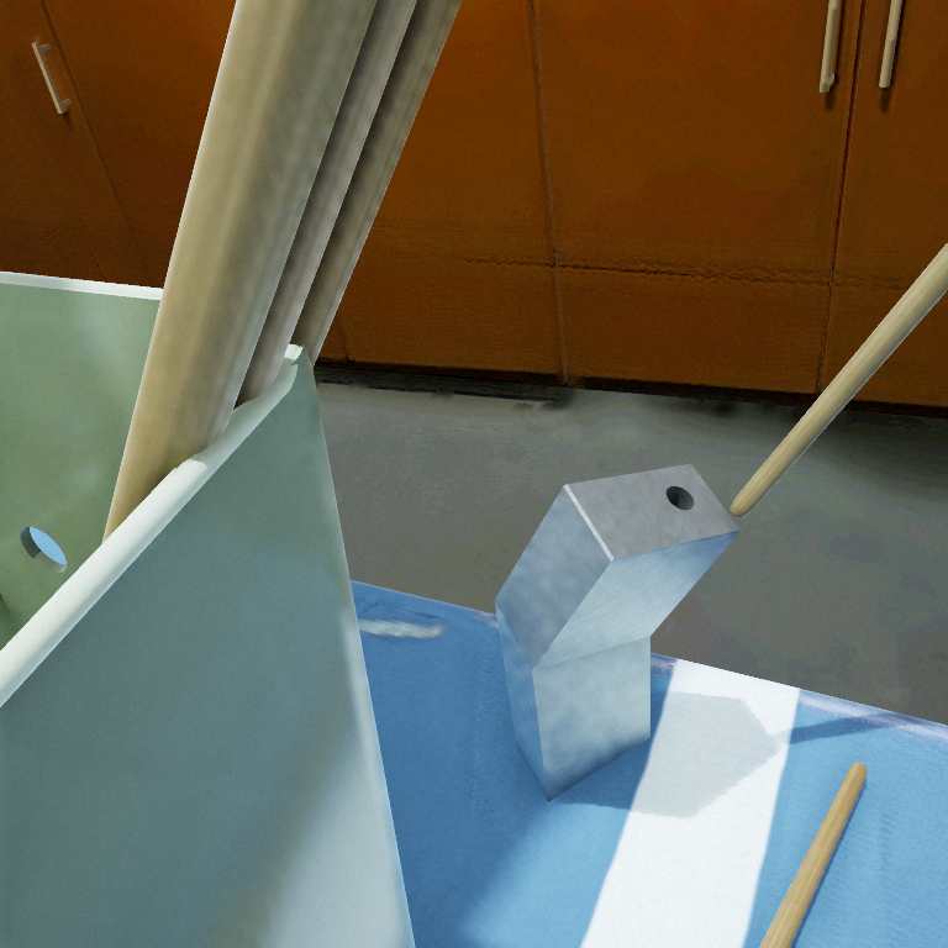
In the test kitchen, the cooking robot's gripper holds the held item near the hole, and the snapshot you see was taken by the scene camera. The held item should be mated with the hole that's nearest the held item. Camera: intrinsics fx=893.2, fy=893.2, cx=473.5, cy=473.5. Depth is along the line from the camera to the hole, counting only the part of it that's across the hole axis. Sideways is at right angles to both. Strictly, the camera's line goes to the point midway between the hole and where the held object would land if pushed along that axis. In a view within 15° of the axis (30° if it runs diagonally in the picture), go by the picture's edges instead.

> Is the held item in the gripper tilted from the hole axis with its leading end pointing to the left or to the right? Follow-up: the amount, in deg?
Left, 1°

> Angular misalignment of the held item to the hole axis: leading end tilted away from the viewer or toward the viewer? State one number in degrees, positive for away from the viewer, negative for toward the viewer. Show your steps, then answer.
If it were straight, the held item would be seen about 53° from end-on
It's seen about 70° from end-on
Its back end leans 70 - 53 = 17° away from the viewer, so its leading end points toward the viewer
Answer: -17

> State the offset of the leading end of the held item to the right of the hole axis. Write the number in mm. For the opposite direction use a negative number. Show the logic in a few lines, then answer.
Leading end at (734, 514), hole at (680, 498)
Gap along the axis ≈ 0.5 mm
Pushed straight in, it lands at (733, 516)
Its miss has a component of 53.0 px to the right
Scale that way ≈ 5.43 px/mm
Offset = 53.0 / 5.43 = 9.8 mm
Answer: +9.8

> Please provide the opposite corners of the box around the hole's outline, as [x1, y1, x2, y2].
[666, 486, 694, 510]

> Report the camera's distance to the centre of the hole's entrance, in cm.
17.3 cm

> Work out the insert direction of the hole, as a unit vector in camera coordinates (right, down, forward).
[-0.32, 0.65, 0.69]

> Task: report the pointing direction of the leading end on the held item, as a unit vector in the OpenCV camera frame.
[-0.49, 0.74, 0.46]
